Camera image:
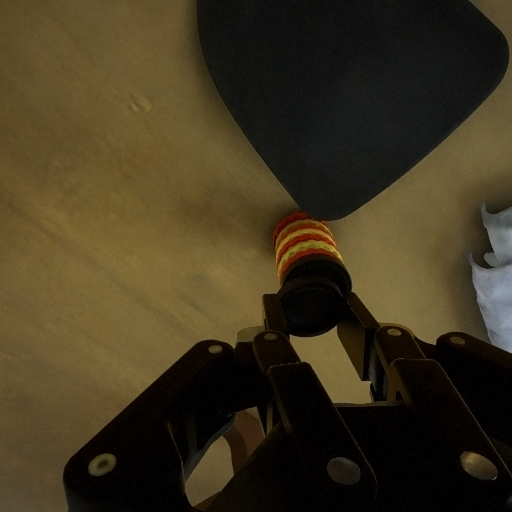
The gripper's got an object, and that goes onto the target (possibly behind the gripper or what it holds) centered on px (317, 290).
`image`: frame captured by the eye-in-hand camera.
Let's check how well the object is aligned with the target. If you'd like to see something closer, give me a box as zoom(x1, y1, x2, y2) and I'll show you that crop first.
zoom(240, 230, 420, 410)
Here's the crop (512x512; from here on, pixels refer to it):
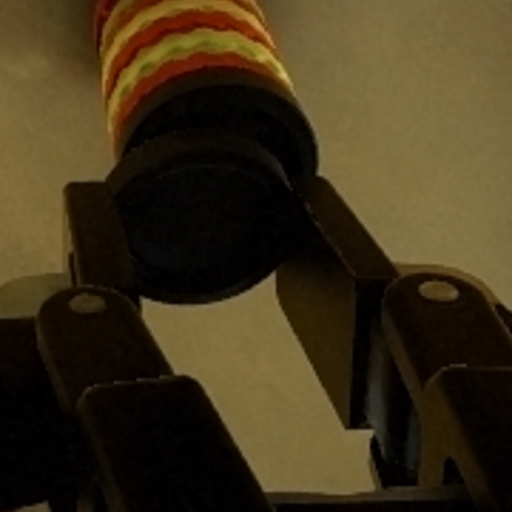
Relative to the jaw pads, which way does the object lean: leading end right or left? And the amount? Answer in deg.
0 degrees
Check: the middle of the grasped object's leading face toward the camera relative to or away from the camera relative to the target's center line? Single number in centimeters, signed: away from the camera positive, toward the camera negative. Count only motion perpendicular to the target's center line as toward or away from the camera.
0.33
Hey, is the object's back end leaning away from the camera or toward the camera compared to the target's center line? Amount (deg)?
away, 3 degrees
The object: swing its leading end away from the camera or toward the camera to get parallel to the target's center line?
away
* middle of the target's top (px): [219, 173]
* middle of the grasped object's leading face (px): [191, 206]
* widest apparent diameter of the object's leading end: 195 px
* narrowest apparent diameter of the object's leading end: 149 px
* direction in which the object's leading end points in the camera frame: [-0.06, -0.53, 0.85]
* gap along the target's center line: 0.22 cm
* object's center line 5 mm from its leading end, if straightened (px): [197, 225]
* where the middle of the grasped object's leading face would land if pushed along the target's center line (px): [189, 198]
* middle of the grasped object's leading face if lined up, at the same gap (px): [221, 181]
